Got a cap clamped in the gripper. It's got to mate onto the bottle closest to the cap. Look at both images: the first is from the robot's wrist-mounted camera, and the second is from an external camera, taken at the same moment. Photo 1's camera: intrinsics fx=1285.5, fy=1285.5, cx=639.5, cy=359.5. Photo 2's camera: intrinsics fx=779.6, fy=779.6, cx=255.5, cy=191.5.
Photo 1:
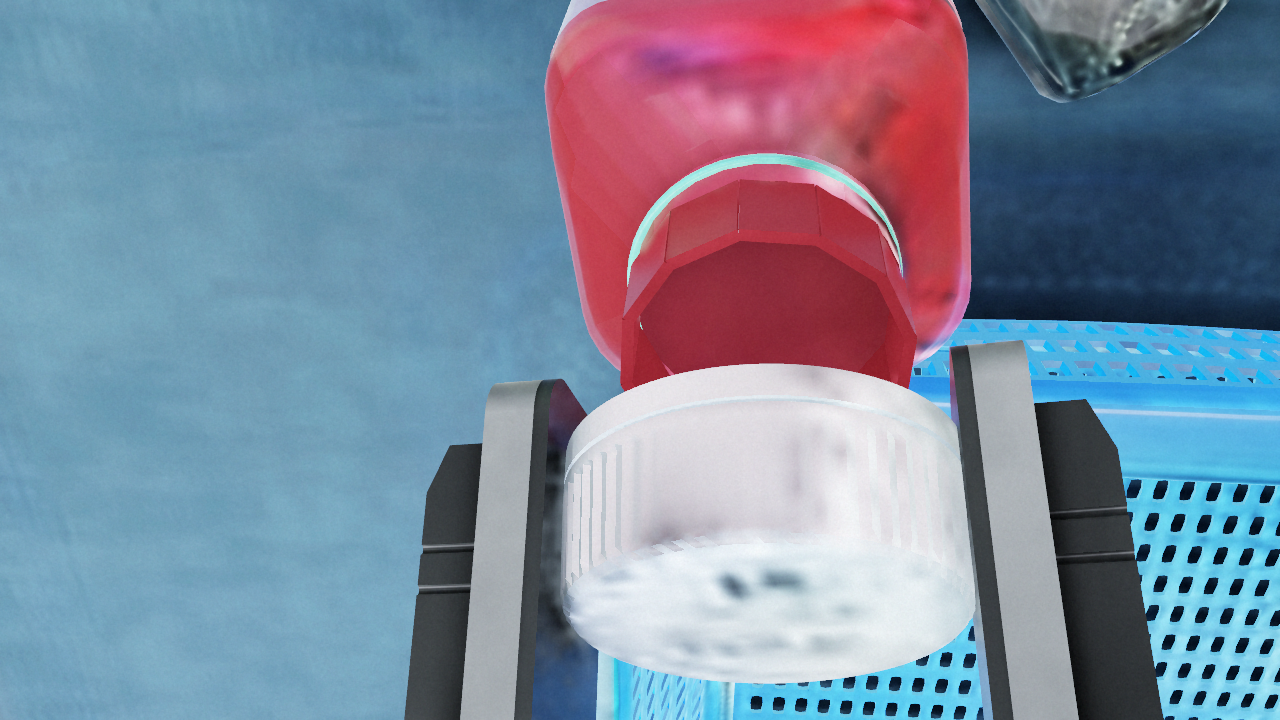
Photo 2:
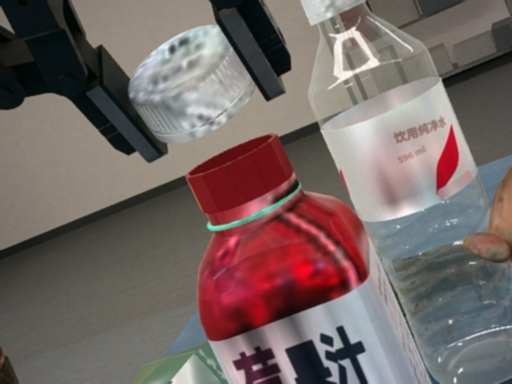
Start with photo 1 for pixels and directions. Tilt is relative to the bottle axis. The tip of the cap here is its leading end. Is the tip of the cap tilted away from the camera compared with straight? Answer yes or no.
no
